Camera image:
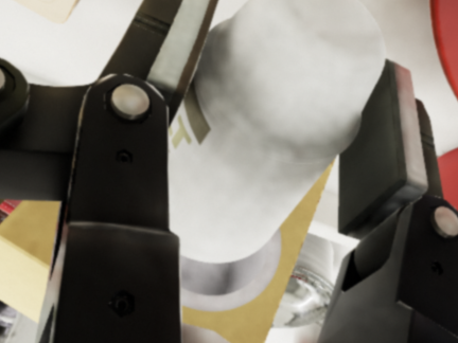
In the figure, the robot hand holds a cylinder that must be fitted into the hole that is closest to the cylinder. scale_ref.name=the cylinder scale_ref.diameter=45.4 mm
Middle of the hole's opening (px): (208, 227)
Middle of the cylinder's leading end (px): (208, 186)
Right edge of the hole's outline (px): (269, 240)
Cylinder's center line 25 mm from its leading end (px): (242, 140)
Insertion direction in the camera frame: [-0.43, 0.57, 0.70]
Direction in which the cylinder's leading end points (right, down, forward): [-0.43, 0.58, 0.70]
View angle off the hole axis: 31°
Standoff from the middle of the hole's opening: 33.2 mm
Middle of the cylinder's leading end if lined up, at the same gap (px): (246, 182)
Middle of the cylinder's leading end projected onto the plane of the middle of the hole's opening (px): (174, 233)
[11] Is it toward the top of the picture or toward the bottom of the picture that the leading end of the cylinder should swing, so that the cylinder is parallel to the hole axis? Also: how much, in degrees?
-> Up, 1°
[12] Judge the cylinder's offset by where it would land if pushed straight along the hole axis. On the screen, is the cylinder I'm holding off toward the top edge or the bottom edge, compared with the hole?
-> bottom
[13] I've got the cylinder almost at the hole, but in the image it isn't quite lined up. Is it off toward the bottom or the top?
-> bottom
